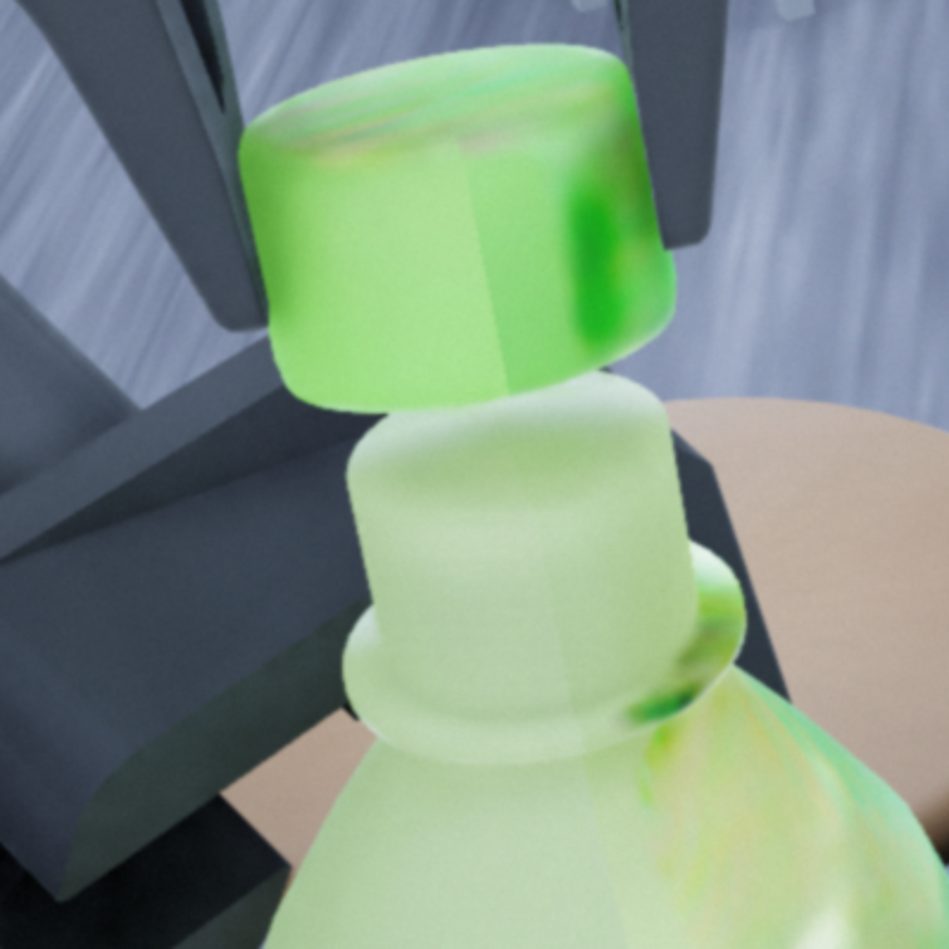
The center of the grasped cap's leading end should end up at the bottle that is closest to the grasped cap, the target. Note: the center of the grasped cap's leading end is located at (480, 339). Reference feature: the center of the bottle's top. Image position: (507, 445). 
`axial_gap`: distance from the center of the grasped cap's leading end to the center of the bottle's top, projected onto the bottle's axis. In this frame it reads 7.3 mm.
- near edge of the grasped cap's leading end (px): (493, 402)
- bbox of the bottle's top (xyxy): [346, 365, 668, 534]
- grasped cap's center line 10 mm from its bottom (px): (455, 211)
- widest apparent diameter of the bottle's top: 326 px
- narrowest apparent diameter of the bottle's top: 158 px
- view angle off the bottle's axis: 61 degrees
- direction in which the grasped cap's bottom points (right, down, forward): [0.16, 0.94, 0.30]
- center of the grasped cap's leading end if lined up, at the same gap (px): (490, 360)
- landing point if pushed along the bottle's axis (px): (498, 423)

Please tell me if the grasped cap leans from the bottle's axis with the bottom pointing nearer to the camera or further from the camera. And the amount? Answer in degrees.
10 degrees nearer

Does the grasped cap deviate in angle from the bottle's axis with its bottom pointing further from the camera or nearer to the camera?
nearer

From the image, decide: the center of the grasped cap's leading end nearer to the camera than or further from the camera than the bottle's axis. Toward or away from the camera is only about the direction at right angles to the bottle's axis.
further
